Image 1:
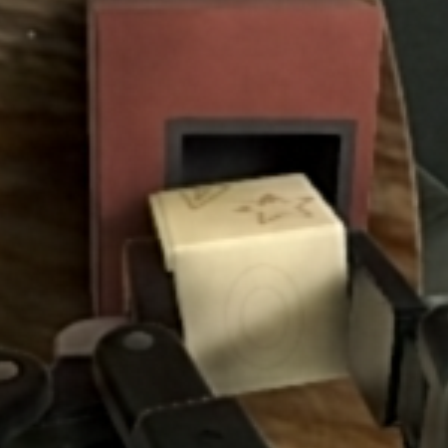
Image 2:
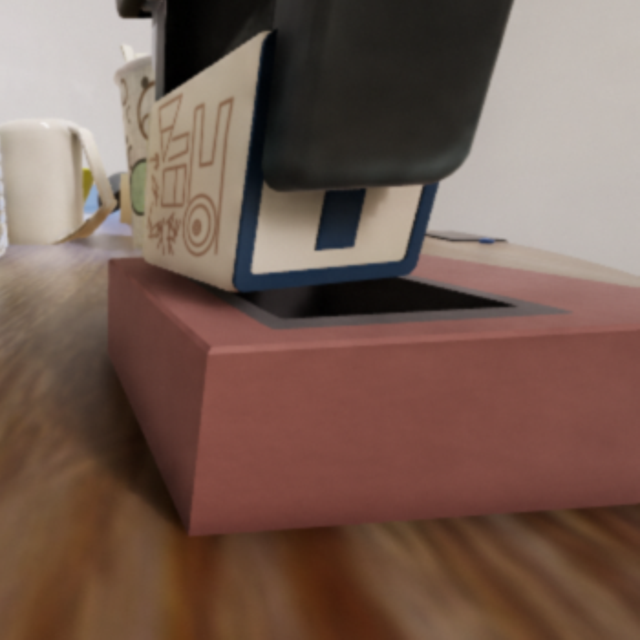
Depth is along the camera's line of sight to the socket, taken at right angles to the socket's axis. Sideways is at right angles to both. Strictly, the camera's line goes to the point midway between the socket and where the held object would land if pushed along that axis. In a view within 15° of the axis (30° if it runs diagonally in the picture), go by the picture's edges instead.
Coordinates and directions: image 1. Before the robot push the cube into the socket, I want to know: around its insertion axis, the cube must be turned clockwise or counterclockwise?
Clockwise
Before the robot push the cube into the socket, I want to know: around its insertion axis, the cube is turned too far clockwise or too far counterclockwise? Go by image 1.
Too far counterclockwise
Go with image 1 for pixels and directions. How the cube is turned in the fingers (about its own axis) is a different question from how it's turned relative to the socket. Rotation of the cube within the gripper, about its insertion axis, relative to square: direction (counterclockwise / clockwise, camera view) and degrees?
counterclockwise, 7°
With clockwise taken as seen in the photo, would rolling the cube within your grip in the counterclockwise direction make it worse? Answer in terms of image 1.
Yes
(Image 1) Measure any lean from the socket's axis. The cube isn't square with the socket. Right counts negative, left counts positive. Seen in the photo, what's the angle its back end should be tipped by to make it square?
-2°
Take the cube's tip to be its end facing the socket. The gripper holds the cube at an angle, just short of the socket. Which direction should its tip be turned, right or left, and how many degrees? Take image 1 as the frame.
Left, 2 degrees
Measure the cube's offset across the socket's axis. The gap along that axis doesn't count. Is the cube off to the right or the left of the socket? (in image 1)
It's off to the left.
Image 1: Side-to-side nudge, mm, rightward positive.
8.2 mm
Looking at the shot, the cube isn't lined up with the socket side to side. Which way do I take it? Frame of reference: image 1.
Right
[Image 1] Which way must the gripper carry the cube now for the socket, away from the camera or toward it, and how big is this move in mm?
Toward the camera, 4.2 mm.
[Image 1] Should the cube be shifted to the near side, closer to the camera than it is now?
Yes
